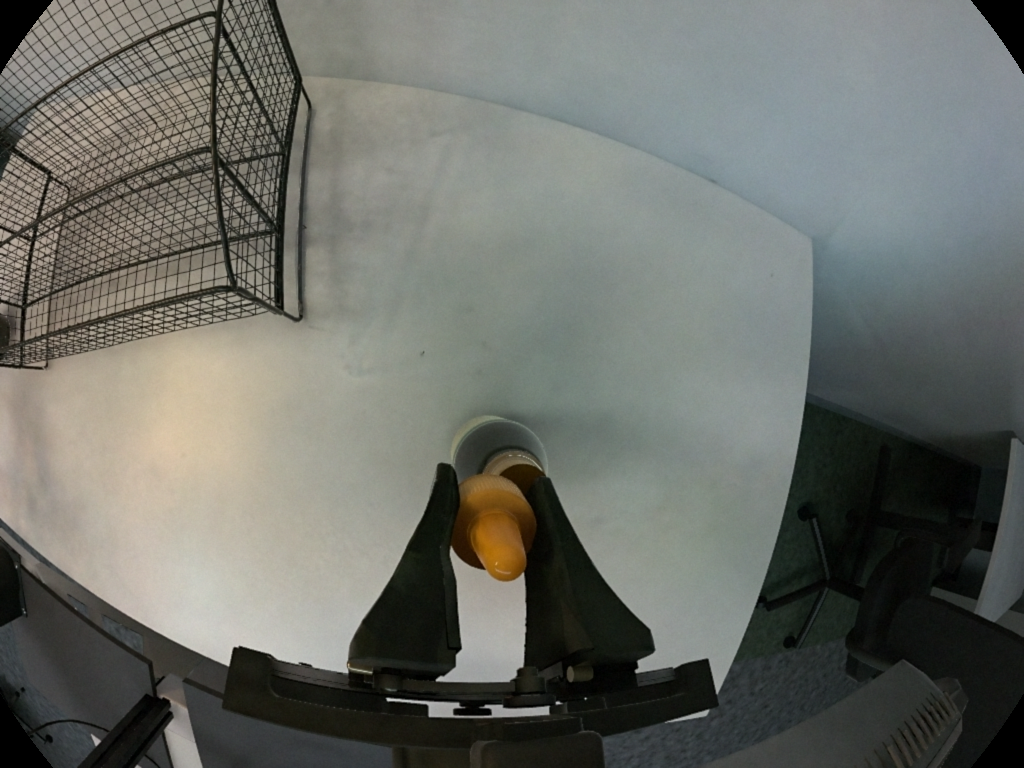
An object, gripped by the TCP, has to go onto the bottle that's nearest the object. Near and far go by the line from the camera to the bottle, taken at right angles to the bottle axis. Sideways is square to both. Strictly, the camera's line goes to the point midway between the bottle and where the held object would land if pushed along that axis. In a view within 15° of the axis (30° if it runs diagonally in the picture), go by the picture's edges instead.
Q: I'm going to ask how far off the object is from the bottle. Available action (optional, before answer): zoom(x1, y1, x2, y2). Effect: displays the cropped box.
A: zoom(350, 370, 620, 640)
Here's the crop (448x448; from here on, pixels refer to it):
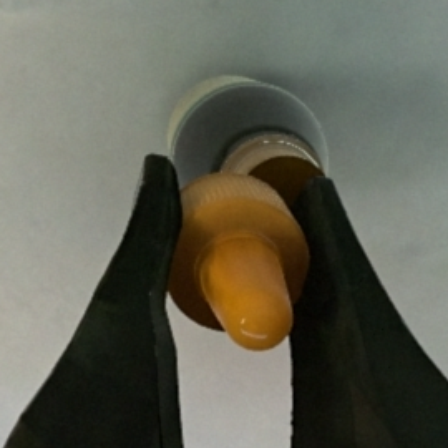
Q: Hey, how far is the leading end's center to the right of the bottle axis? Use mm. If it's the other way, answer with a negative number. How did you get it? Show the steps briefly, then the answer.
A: Leading end at (225, 237), bottle at (285, 203)
Gap along the axis ≈ 19.4 mm
Pushed straight on, it lands at (217, 216)
Its miss has a component of 65.0 px left
Scale that way ≈ 3.93 px/mm
Offset = 65.0 / 3.93 = 16.5 mm
Answer: -16.5
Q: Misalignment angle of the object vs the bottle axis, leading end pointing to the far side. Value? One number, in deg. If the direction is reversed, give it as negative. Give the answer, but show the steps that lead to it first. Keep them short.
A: Leading end at (225, 237)
30 mm back along its center line: (247, 291)
If it were straight, that would be at (240, 279)
The difference has a component of 14.1 px to the far side
At about 5.04 px/mm, that's 14.1 / 5.04 = 2.8 mm
Its tail end leans asin(2.8 / 30) = 5° that way, so its leading end points to the near side
Answer: -5
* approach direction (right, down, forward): [-0.16, 0.04, 0.99]
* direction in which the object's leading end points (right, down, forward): [-0.20, -0.04, 0.98]
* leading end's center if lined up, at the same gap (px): (300, 221)
